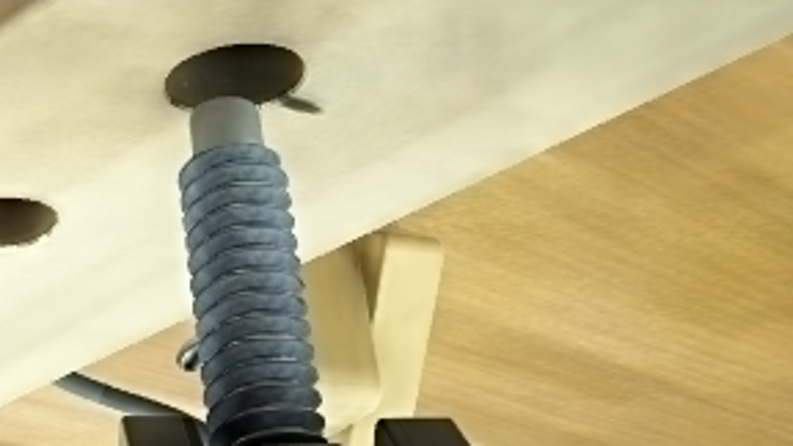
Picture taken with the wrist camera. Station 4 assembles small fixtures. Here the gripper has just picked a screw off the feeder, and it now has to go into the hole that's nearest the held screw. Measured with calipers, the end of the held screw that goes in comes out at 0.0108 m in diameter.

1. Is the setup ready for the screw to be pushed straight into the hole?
Not yet. Swing the screw's back end 5.8 degrees to the far side, pivoting on its leading end. Move the screw 2 mm right and 2 mm to the near side. Then push it straight in.
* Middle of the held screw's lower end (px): (223,114)
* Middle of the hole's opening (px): (234,80)
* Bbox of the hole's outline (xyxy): [165, 44, 304, 113]
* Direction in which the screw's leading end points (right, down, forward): [-0.03, -0.85, 0.52]
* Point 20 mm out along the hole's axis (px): (261,256)
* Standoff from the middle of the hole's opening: 3 mm
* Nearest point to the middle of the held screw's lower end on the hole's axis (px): (238,102)
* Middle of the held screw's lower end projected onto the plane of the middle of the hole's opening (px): (220,92)
